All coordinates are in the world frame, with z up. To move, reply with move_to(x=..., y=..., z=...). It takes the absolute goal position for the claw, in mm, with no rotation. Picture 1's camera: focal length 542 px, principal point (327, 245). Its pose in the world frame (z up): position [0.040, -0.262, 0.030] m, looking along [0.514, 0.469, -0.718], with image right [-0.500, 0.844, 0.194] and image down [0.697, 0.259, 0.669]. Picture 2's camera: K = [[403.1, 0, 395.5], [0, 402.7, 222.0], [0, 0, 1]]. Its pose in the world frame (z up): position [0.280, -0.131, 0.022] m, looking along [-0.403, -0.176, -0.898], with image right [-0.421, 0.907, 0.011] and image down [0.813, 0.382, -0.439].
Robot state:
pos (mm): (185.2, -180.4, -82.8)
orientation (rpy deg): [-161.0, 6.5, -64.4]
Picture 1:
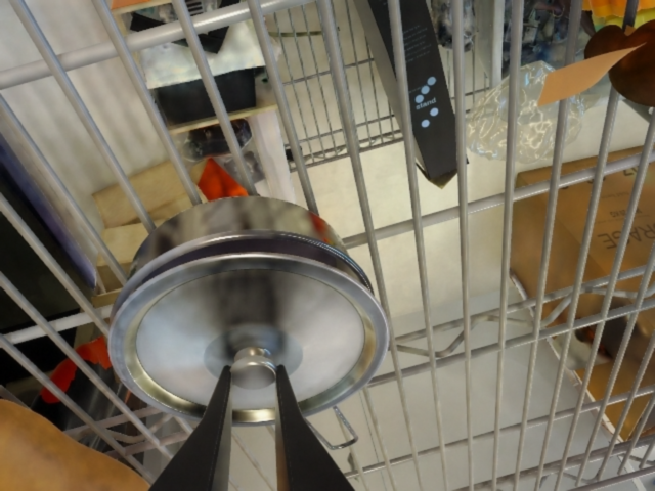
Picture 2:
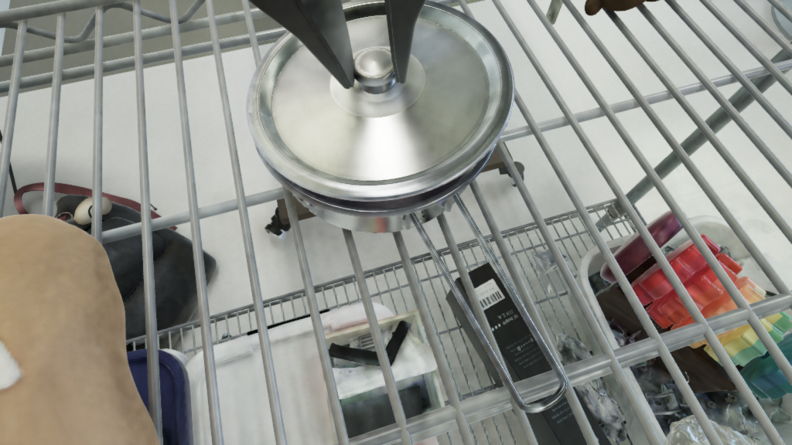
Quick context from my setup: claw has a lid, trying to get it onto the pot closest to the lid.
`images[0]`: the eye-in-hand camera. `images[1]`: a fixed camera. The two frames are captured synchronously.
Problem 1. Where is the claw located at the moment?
(185.2, -180.4, -82.8)
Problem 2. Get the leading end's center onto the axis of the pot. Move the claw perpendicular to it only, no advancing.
move_to(x=186.0, y=-181.2, z=-82.8)
